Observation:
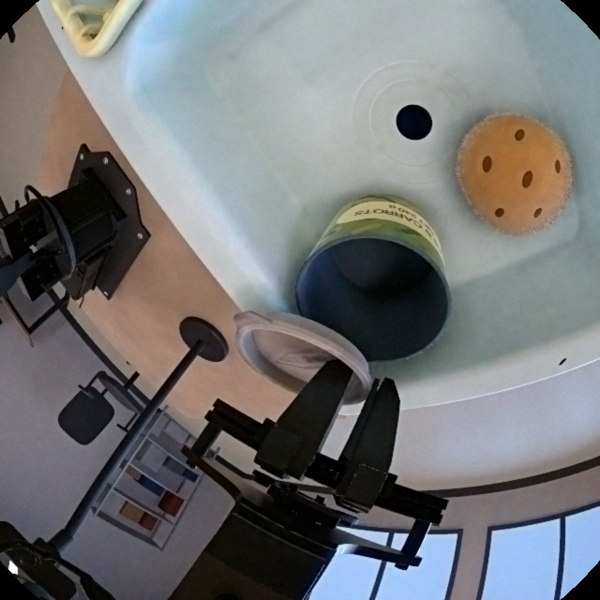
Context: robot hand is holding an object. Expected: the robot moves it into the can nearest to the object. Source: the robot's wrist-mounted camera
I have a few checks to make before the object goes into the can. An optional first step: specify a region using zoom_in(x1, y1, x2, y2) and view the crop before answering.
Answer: zoom_in(220, 120, 580, 480)
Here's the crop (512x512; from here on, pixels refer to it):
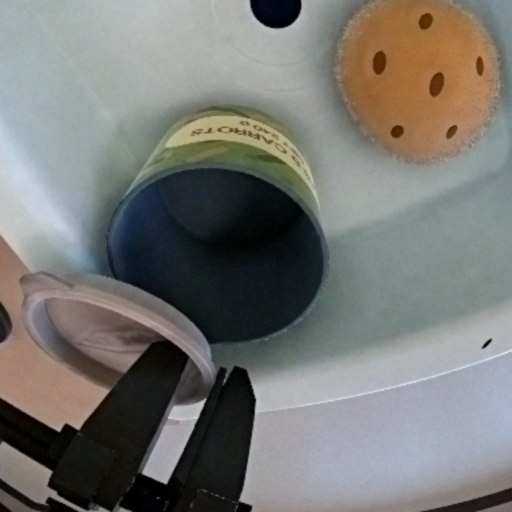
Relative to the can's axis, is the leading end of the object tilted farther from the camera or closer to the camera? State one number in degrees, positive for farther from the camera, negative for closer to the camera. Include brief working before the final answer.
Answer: Leading end at (123, 334)
10 mm back along its center line: (111, 360)
If it were straight, that would be at (113, 357)
The difference has a component of 4.0 px farther from the camera
At about 1.85 px/mm, that's 4.0 / 1.85 = 2.2 mm
Its back end leans asin(2.2 / 10) = 13° that way, so its leading end points closer to the camera
So: -13
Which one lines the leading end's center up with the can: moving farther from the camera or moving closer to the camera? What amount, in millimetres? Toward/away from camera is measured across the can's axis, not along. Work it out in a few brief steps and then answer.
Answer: Leading end at (123, 334), can at (214, 269)
Gap along the axis ≈ 7.3 mm
Pushed straight in, it lands at (130, 318)
Its miss has a component of 72.9 px farther from the camera
Scale that way ≈ 2.38 px/mm
Offset = 72.9 / 2.38 = 30.6 mm
So: Closer, 30.6 mm
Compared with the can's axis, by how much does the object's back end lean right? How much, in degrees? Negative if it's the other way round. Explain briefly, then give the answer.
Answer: Leading end at (123, 334)
10 mm back along its center line: (111, 360)
If it were straight, that would be at (113, 357)
The difference has a component of 1.2 px left
At about 3.28 px/mm, that's 1.2 / 3.28 = 0.4 mm
Its back end leans asin(0.4 / 10) = 2° that way, so its leading end points right
So: -2
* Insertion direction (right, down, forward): [0.33, -0.58, 0.74]
